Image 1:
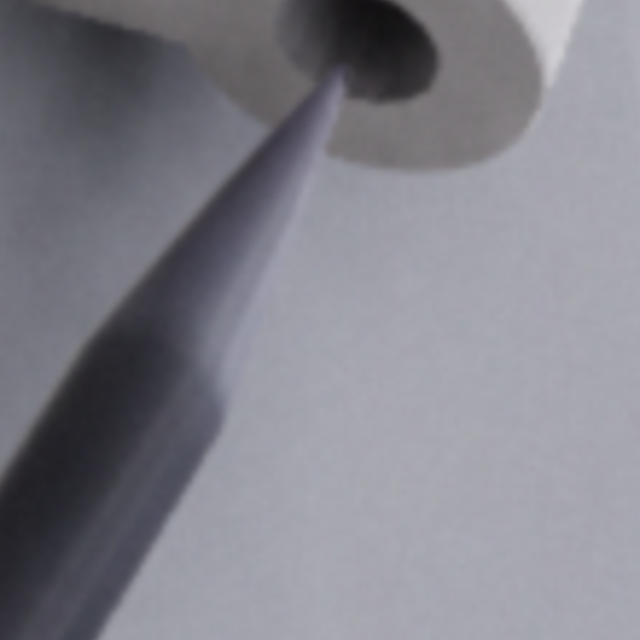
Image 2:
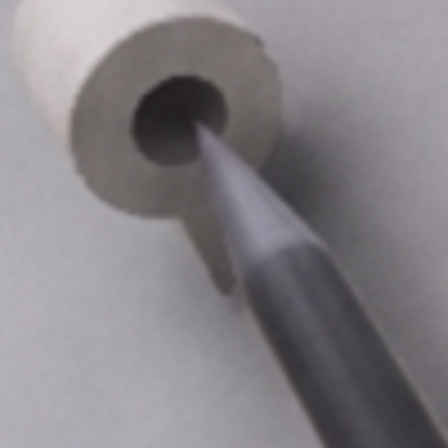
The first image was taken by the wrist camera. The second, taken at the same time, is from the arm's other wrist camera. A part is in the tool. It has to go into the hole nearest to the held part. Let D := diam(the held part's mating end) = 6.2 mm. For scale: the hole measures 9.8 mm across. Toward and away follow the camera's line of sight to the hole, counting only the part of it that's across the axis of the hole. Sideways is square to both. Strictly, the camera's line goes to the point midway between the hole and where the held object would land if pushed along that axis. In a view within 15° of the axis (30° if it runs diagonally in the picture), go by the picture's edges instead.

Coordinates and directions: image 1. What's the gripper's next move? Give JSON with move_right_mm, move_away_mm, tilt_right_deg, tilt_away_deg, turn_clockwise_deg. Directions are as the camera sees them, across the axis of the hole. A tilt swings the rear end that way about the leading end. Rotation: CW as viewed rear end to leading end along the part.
{"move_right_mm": 0.2, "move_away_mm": -1.5, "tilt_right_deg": 7, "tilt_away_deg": 1, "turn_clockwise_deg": 0}
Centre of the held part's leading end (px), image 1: (342, 69)
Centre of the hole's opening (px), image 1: (356, 44)
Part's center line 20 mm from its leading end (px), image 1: (194, 317)
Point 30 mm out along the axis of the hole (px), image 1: (188, 462)
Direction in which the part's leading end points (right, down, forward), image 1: [0.42, -0.66, 0.62]
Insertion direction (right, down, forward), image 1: [0.32, -0.73, 0.60]
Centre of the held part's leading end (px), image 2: (197, 124)
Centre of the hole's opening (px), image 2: (179, 121)
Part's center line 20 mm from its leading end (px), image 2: (268, 245)
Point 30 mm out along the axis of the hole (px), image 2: (299, 275)
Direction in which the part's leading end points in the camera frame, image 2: [-0.41, -0.61, 0.68]
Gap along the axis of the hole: 0.9 mm
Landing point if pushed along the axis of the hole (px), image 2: (194, 120)
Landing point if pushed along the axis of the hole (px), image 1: (347, 58)
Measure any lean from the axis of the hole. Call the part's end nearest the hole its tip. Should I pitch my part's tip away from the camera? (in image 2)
Yes.
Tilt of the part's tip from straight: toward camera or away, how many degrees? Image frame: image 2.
Toward, 5°
